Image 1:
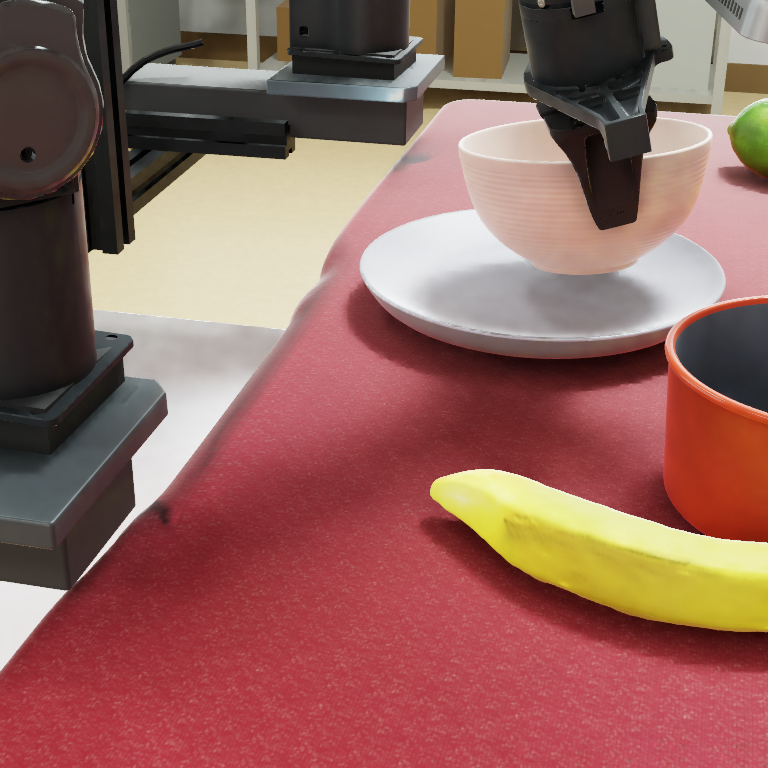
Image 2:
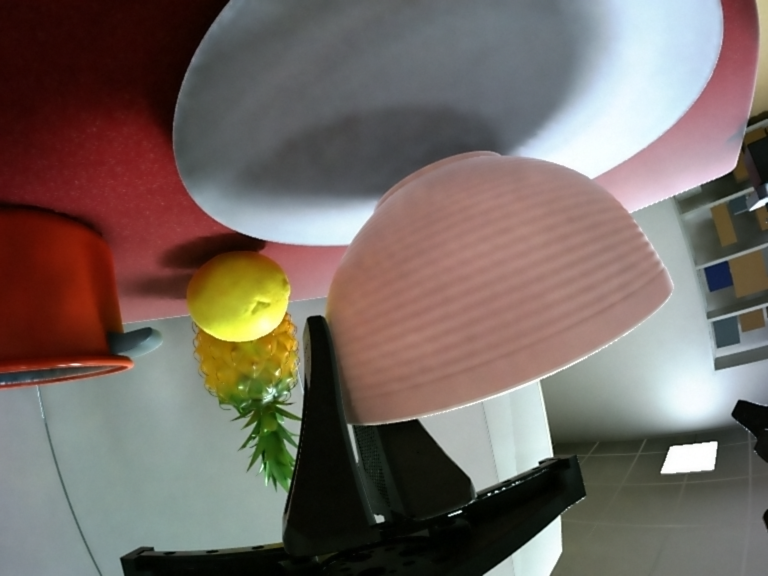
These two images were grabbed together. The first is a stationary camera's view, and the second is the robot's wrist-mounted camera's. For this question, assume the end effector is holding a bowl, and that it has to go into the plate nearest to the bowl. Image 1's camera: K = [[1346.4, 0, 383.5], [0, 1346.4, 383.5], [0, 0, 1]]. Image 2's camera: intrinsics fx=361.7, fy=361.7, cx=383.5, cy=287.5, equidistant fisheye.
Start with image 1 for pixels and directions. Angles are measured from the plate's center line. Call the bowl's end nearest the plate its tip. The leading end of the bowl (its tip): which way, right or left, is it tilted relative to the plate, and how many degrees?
Right, 6°

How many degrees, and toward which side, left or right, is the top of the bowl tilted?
6 degrees, left

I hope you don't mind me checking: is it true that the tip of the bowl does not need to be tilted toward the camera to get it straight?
Yes

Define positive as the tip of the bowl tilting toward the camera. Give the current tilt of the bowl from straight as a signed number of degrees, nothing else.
6
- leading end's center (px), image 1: [584, 261]
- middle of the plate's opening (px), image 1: [540, 264]
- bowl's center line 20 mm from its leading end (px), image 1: [583, 228]
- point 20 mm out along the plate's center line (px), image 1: [542, 233]
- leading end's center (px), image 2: [440, 190]
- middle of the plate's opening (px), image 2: [477, 153]
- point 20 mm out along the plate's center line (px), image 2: [493, 198]
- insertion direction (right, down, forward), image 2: [-0.24, -0.96, 0.14]
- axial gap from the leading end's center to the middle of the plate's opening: 4.2 mm
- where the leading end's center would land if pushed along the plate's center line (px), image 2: [437, 182]
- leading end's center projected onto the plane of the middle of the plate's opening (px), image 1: [584, 267]

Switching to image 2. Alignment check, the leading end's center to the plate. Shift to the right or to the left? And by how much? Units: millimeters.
20.4 mm right

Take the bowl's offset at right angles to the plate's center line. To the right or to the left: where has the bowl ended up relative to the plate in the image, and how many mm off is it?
To the left, 20.4 mm
